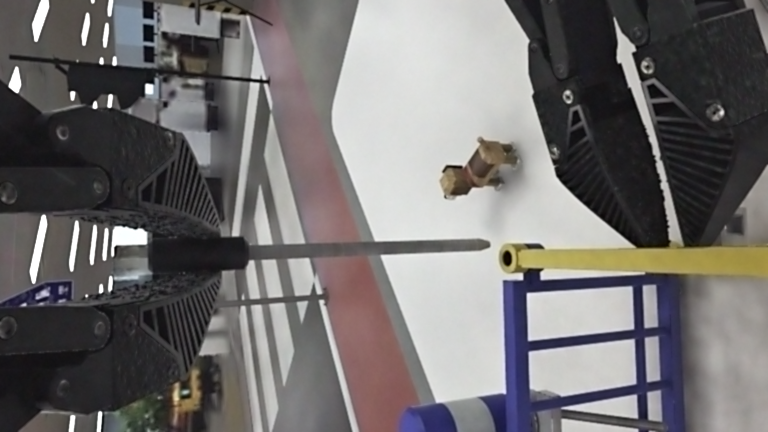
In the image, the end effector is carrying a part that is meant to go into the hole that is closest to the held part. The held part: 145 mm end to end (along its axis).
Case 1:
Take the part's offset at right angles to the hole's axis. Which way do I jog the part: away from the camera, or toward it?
toward
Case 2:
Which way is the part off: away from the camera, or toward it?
away
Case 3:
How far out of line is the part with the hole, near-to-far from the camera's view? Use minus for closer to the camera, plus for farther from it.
+5 mm
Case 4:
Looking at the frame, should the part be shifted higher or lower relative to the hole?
Lower
